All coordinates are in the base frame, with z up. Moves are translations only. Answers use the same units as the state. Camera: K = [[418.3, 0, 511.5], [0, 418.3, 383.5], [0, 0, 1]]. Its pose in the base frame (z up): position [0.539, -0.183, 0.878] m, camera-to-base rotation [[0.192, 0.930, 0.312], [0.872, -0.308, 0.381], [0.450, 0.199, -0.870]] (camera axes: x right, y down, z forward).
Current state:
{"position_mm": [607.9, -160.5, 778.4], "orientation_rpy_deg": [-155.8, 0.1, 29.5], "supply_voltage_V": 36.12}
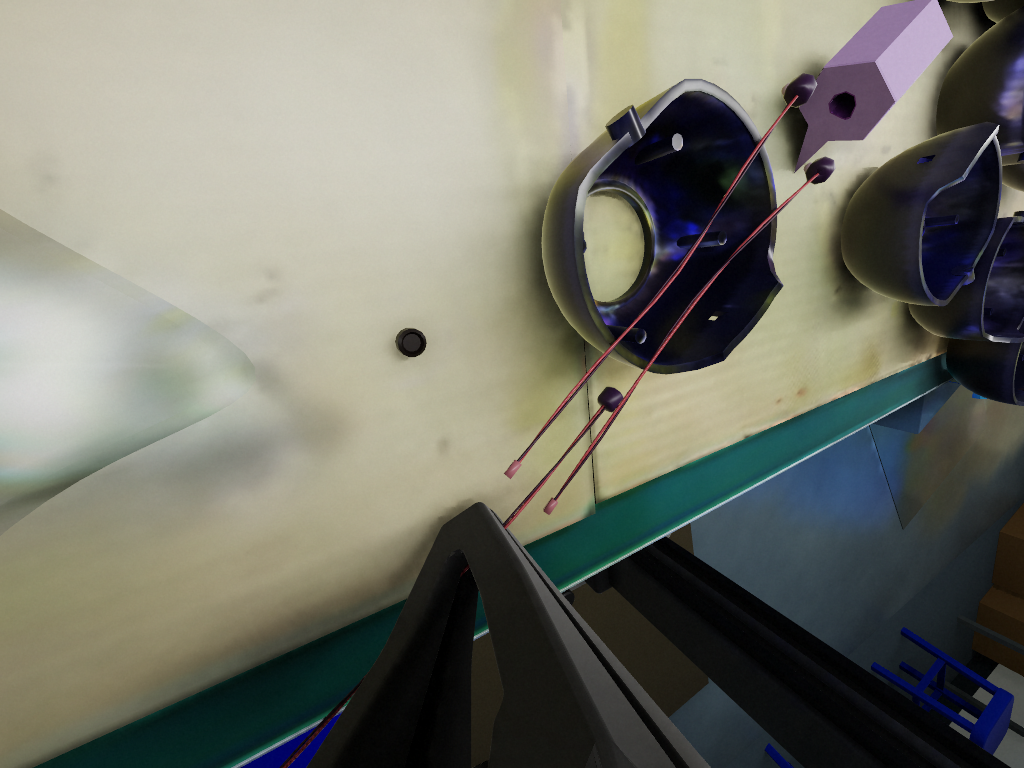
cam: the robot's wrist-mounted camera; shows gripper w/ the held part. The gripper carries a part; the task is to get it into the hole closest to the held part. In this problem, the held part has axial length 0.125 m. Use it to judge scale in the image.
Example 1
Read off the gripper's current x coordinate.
607.9
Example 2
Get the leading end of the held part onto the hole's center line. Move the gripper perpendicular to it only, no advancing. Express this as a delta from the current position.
[-7.5, -3.9, -1.0]
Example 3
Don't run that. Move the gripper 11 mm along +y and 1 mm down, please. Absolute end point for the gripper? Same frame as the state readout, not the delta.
[607.9, -149.5, 777.4]
